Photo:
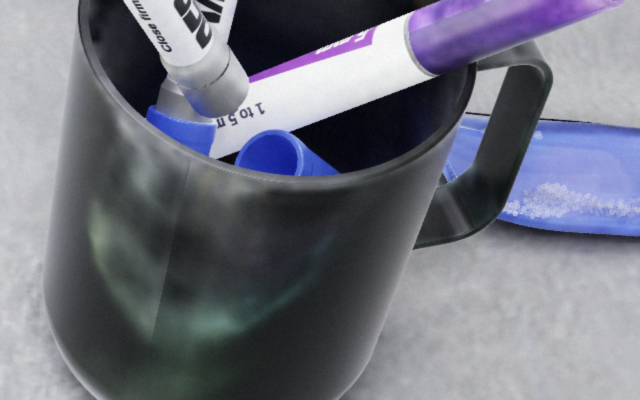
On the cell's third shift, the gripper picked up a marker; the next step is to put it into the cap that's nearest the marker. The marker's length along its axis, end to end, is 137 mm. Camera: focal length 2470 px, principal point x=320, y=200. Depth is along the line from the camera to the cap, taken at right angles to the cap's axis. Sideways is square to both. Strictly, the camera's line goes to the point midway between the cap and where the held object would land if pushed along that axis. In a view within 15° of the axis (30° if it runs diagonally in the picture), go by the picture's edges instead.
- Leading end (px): x=232, y=110
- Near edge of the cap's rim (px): x=290, y=182
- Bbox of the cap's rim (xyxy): [238, 134, 297, 197]
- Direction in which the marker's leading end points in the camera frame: [0.31, 0.48, 0.82]
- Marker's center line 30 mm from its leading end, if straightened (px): x=159, y=56
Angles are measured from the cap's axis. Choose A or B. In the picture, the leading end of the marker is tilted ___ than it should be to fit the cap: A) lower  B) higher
A
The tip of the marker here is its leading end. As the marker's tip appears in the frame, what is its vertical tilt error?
Tip tilted down
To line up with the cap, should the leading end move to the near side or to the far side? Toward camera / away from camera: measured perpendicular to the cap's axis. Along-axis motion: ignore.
Far side
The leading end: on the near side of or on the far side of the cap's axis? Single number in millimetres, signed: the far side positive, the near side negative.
-1.0
